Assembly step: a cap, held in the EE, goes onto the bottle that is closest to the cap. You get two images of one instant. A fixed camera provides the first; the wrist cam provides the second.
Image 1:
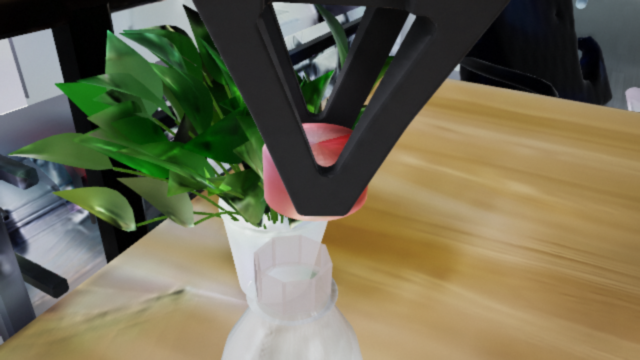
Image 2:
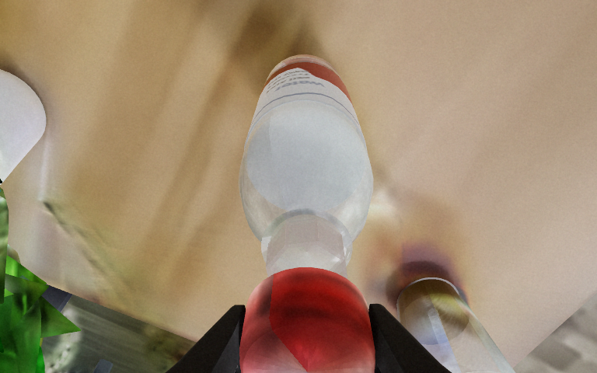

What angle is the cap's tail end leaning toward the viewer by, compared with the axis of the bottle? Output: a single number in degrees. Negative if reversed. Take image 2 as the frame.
0
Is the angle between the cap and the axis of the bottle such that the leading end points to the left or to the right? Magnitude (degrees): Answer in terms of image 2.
0 deg
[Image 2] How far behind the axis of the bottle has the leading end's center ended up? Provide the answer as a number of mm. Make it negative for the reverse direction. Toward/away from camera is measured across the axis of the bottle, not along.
-7.1
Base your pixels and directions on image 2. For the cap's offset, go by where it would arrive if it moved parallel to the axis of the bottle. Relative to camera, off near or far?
Near
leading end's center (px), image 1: (315, 192)
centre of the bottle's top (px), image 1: (292, 257)
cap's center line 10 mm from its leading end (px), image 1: (316, 164)
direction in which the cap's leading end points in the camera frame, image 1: [-0.03, 0.86, 0.51]
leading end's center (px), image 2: (307, 317)
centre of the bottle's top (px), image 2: (306, 275)
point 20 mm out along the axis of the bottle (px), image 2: (307, 320)
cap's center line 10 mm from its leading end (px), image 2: (307, 347)
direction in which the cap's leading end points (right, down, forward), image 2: [0.01, -0.46, 0.89]
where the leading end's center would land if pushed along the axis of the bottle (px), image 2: (306, 257)
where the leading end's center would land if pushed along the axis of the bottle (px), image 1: (313, 256)
